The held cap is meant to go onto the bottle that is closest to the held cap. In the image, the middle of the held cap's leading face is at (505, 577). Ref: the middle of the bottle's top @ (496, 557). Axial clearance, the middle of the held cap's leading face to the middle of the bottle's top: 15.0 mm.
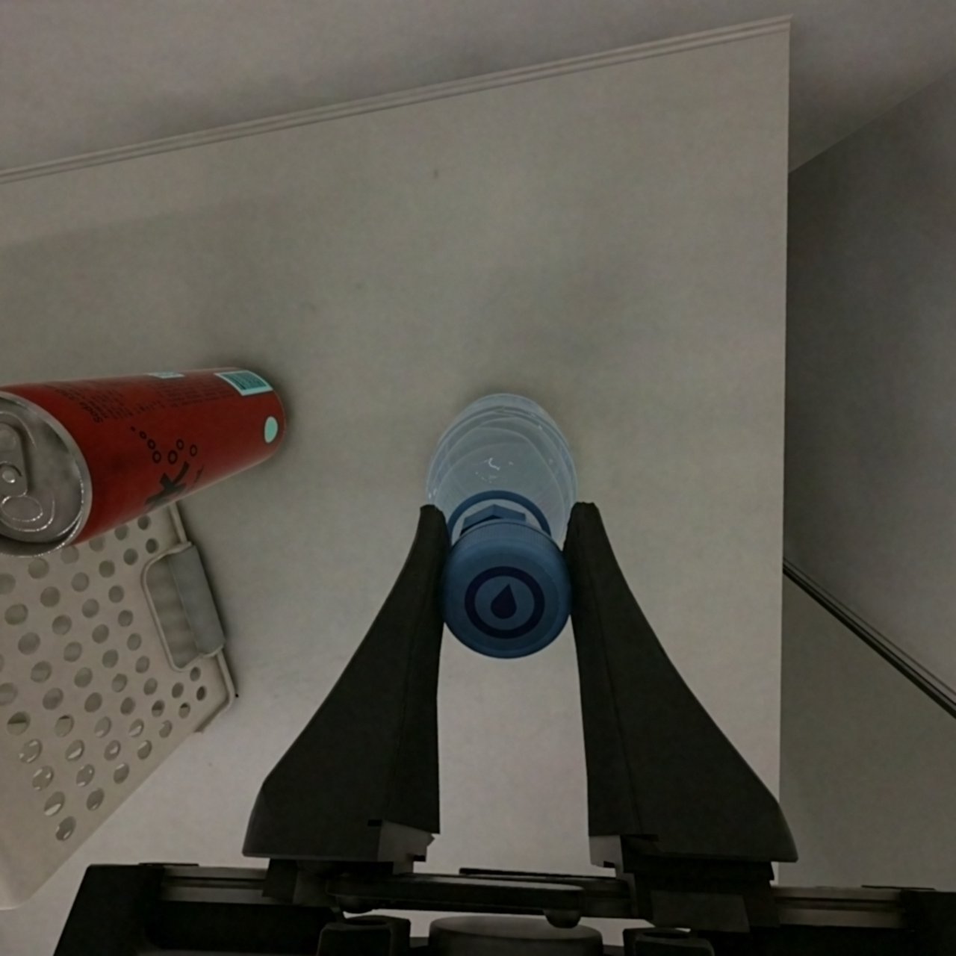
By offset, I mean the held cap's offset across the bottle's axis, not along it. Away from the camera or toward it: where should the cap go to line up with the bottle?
Away from it
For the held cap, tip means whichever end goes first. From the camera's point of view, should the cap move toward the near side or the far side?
Toward the far side.
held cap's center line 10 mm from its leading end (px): (504, 596)
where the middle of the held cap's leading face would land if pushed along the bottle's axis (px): (506, 553)
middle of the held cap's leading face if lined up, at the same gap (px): (494, 581)
